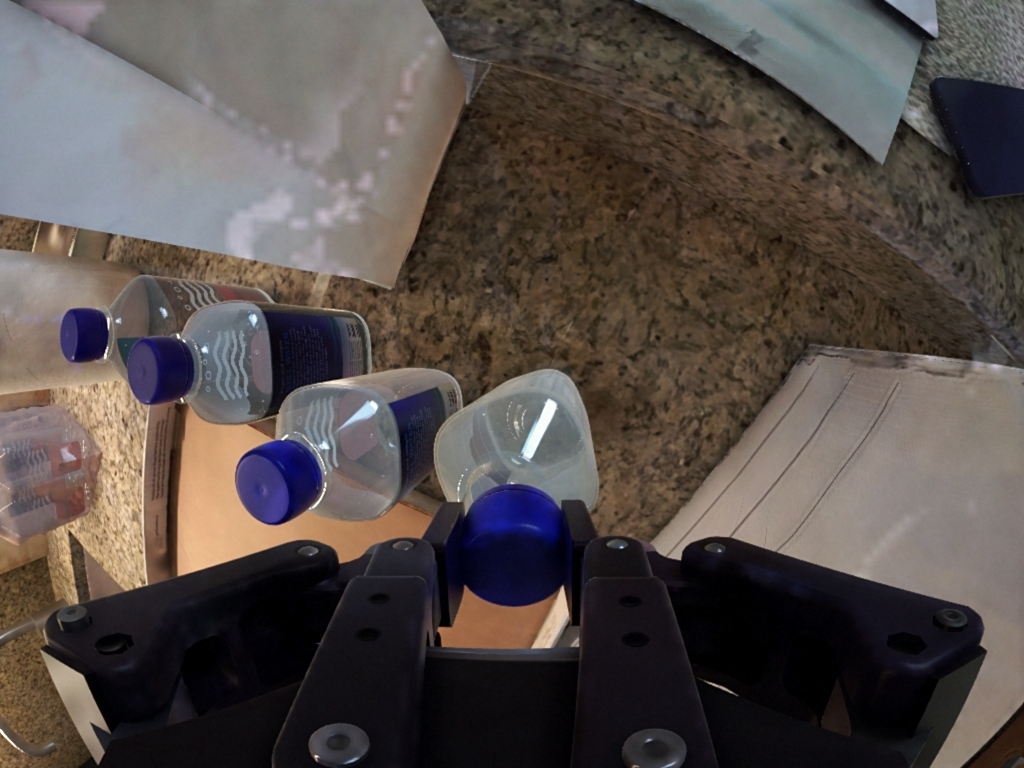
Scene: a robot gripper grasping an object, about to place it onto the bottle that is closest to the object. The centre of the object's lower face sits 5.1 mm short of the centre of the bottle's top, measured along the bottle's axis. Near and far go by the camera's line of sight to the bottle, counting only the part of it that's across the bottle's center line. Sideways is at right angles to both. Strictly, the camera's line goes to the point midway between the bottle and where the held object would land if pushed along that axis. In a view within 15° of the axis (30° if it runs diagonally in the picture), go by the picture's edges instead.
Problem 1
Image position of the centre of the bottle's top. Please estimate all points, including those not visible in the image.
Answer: (493, 517)
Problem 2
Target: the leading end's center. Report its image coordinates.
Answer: (514, 523)
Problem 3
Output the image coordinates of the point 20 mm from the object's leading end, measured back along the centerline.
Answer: (513, 567)
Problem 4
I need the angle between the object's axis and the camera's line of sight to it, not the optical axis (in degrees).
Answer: 35°
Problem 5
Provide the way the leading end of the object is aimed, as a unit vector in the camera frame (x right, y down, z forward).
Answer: [0.02, -0.30, 0.95]
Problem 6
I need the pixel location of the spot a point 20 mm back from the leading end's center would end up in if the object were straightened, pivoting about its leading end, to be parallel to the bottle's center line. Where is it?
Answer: (504, 554)
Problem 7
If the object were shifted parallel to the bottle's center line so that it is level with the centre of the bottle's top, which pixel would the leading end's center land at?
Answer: (516, 516)
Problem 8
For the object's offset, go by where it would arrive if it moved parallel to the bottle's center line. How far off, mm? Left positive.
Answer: -6.4 mm
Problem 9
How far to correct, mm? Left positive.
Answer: 6.4 mm
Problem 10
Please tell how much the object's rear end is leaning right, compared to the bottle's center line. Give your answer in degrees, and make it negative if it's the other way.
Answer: 10
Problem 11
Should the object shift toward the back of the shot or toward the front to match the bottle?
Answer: Toward the back
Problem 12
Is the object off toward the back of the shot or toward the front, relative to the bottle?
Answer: Toward the front
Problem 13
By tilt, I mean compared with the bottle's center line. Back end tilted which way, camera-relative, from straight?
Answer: Away from the camera.
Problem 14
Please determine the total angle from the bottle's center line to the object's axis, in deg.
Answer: 14°
